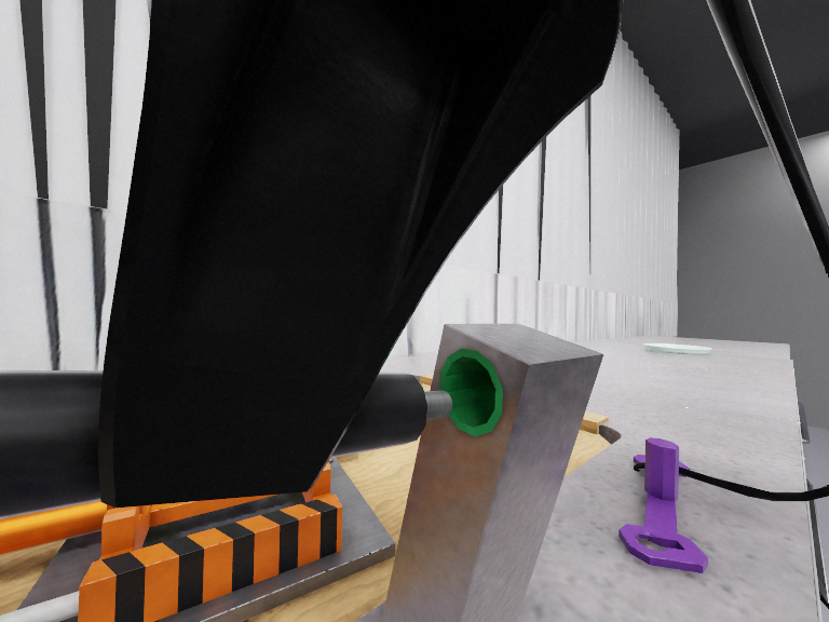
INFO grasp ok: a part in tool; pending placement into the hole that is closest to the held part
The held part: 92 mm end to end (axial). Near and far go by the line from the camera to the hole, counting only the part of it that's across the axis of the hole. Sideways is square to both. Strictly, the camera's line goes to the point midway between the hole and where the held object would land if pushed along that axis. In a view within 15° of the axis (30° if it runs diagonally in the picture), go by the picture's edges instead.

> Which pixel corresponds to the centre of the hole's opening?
(468, 391)
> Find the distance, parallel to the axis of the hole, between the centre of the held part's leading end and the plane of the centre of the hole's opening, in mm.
8.0 mm
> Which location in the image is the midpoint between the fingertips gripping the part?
(210, 445)
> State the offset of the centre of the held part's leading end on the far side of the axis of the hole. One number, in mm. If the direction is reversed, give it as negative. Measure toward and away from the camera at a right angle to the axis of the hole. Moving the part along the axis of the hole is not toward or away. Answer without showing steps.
0.8
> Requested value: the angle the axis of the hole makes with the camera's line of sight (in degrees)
45°
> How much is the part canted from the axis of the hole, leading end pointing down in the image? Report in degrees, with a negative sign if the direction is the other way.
5
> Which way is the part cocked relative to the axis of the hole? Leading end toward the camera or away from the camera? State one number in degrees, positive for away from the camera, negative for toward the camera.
5
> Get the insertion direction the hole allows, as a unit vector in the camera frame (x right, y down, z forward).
[0.80, 0.02, 0.60]
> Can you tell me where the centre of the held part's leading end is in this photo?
(443, 403)
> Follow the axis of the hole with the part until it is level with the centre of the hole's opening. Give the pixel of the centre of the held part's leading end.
(467, 398)
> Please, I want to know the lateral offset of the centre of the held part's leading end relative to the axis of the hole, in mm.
1.9 mm
